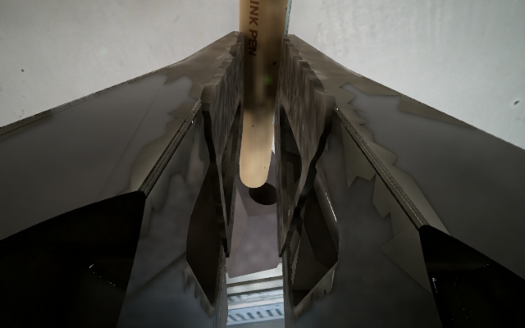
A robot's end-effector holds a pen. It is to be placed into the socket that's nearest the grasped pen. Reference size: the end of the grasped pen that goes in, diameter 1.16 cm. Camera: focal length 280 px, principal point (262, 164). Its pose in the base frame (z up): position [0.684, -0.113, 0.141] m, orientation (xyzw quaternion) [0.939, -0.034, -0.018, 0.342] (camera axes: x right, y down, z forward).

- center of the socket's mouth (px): (264, 193)
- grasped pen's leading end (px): (253, 182)
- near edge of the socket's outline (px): (260, 204)
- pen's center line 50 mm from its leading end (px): (261, 55)
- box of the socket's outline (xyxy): [248, 182, 279, 205]
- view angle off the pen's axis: 41°
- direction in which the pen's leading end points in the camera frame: [-0.07, 0.71, 0.71]
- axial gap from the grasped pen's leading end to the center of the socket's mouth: 4.3 mm
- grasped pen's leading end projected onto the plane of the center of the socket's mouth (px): (251, 189)
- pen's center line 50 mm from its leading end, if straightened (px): (290, 53)

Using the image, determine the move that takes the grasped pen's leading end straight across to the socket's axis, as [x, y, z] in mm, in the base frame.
[5.1, -1.6, 0.6]

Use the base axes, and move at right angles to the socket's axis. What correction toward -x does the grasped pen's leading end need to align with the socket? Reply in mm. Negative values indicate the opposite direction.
-5.1

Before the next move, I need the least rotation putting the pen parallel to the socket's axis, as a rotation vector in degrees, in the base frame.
[-5, 1, -9]

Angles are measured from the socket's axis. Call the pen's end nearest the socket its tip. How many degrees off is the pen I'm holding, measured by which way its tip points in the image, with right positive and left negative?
8°

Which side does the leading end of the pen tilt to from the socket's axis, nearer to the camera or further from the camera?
further

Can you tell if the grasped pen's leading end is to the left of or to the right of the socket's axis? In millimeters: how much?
left, 5.3 mm

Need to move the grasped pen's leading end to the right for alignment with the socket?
yes

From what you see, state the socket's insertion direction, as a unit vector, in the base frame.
[-0.30, -0.95, 0.00]

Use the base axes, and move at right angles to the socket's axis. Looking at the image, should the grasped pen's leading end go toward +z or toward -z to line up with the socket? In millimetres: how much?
+z, 0.6 mm
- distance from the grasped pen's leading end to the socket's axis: 5.3 mm
